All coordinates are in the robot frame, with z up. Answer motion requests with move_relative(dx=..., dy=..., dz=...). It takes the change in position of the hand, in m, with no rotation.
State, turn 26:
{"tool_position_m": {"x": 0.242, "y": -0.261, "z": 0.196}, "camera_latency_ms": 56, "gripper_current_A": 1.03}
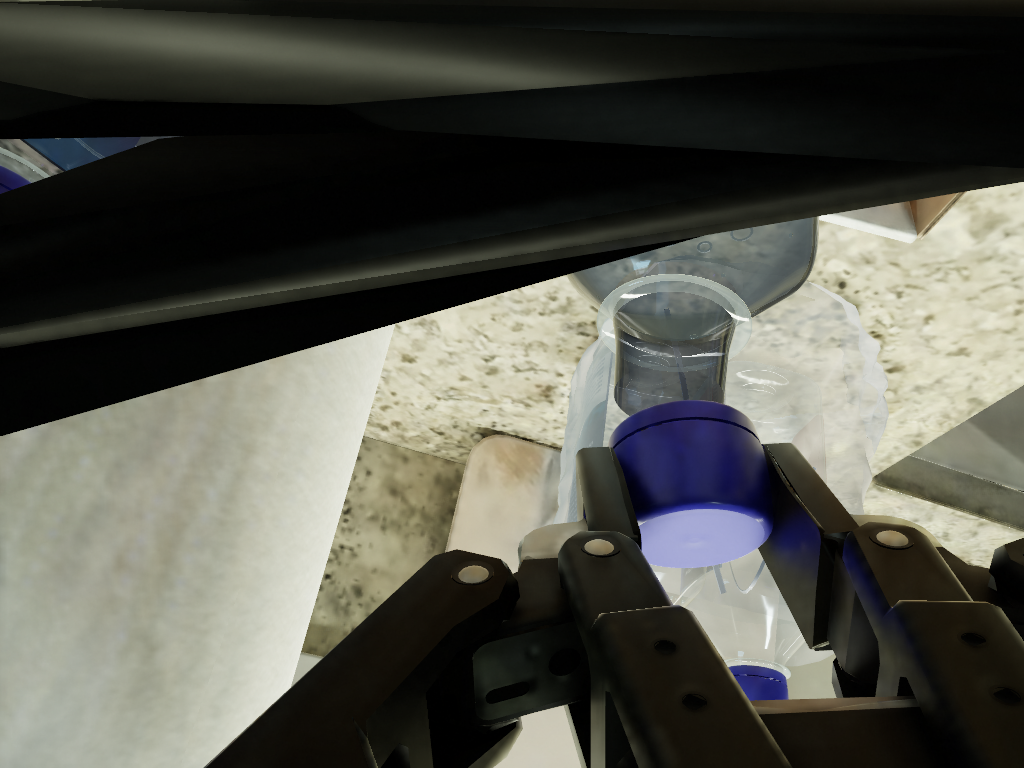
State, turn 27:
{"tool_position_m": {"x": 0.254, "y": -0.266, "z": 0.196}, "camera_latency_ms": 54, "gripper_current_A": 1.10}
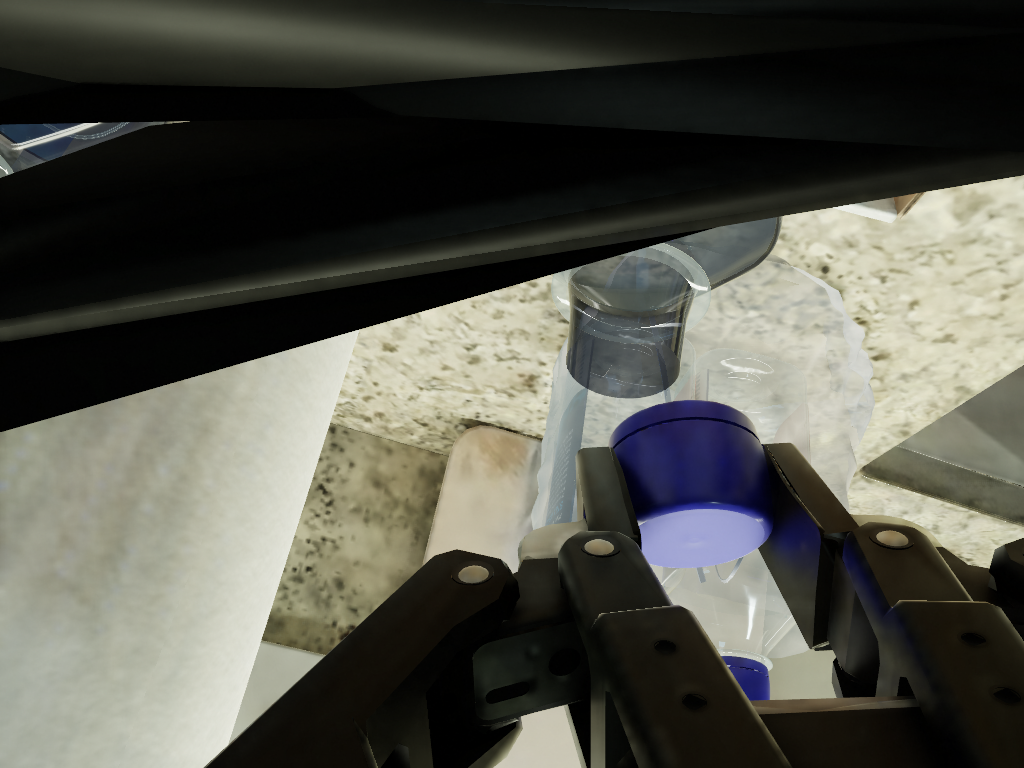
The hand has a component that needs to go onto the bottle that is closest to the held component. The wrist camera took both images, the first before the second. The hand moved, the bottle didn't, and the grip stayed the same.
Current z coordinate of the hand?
0.196 m
